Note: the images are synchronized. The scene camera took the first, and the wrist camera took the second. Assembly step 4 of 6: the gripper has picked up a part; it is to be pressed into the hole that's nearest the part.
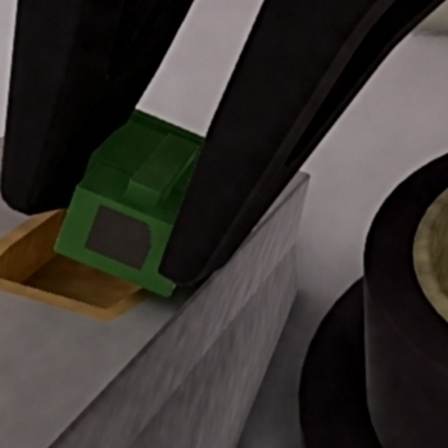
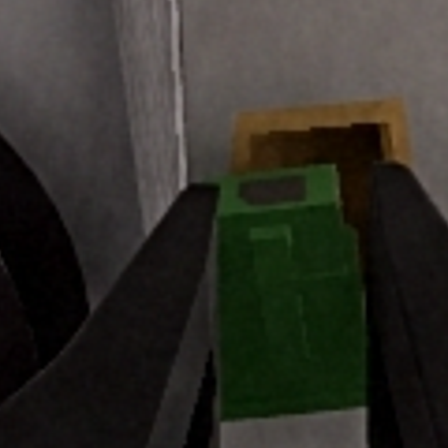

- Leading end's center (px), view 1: (138, 238)
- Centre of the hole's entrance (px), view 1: (91, 254)
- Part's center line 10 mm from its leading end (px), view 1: (170, 156)
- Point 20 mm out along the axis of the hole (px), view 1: (124, 73)
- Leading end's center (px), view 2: (284, 266)
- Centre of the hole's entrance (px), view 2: (321, 230)
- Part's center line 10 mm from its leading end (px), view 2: (282, 325)
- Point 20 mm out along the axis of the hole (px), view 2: (367, 354)
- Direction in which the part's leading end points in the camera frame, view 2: [0.02, -0.26, 0.96]
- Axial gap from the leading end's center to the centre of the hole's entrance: 2 mm
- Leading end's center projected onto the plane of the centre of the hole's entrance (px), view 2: (280, 253)
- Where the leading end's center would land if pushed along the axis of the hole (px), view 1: (134, 258)
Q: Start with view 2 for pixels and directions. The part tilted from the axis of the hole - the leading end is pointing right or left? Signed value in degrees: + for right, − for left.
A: 9
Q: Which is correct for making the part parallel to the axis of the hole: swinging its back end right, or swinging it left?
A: Right
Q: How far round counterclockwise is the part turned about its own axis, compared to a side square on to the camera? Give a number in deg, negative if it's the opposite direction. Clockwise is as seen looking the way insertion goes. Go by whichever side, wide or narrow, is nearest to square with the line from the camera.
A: 9
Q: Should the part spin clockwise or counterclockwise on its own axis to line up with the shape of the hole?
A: Clockwise
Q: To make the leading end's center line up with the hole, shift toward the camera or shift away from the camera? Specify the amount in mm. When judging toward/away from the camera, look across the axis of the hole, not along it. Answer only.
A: 1 mm toward
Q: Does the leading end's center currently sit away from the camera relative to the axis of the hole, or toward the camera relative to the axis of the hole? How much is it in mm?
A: 1 mm away
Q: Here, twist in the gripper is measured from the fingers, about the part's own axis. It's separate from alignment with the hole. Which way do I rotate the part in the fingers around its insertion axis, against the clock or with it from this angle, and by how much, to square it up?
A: With the clock, 8°
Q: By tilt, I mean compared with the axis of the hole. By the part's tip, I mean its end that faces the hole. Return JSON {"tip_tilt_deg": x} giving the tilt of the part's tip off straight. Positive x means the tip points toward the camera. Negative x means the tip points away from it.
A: {"tip_tilt_deg": -4}
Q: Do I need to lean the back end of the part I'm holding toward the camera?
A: No.
